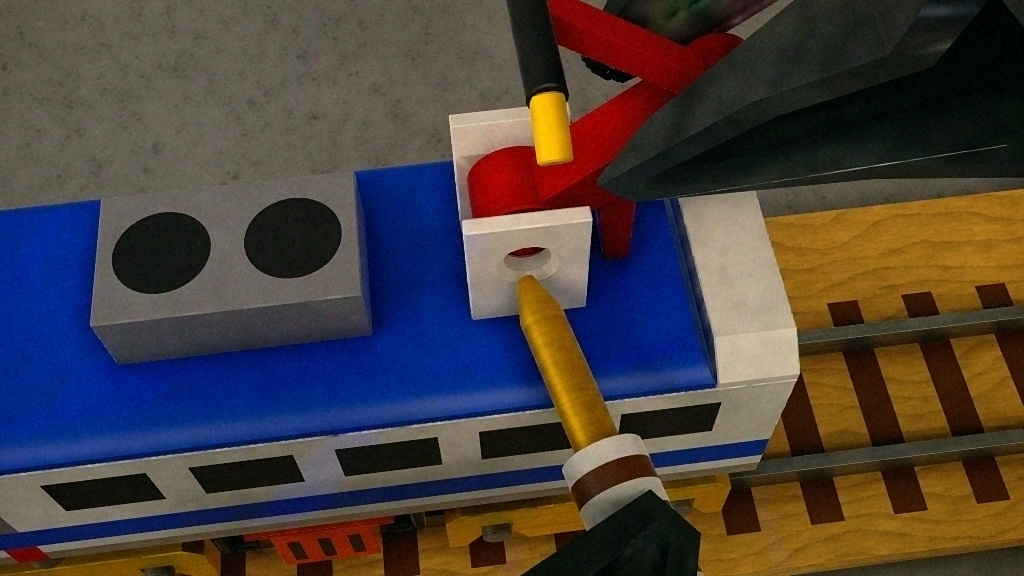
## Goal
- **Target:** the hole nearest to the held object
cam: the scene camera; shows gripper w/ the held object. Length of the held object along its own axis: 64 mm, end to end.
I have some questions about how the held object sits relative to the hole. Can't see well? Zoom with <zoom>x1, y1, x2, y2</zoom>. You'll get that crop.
<zoom>430, 230, 640, 440</zoom>
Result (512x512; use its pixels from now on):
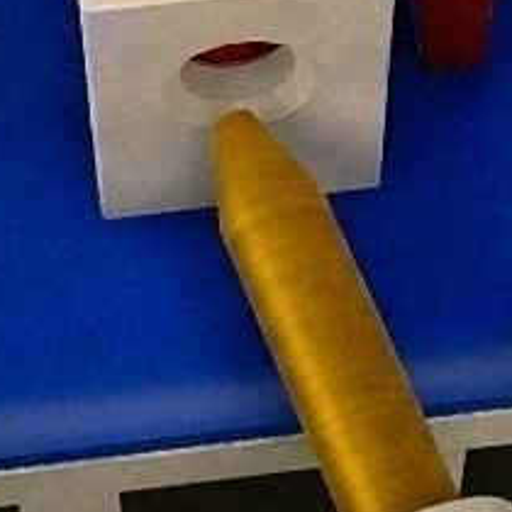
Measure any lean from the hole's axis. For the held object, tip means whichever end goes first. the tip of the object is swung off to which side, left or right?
left
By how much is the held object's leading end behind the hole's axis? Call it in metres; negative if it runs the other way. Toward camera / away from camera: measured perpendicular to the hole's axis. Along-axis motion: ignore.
+0.0029
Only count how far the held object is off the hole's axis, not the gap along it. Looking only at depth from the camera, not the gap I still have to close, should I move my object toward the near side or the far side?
Toward the near side.
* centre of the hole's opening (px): (240, 83)
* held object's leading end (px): (232, 122)
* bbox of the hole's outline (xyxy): [173, 45, 307, 120]
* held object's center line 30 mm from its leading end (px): (386, 475)
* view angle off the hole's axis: 59 deg
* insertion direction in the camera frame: [-0.12, -0.86, 0.50]
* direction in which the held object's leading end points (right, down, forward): [-0.34, -0.81, 0.48]
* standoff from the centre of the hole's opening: 0.0014 m
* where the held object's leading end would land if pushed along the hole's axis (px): (230, 105)
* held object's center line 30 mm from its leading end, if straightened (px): (290, 498)
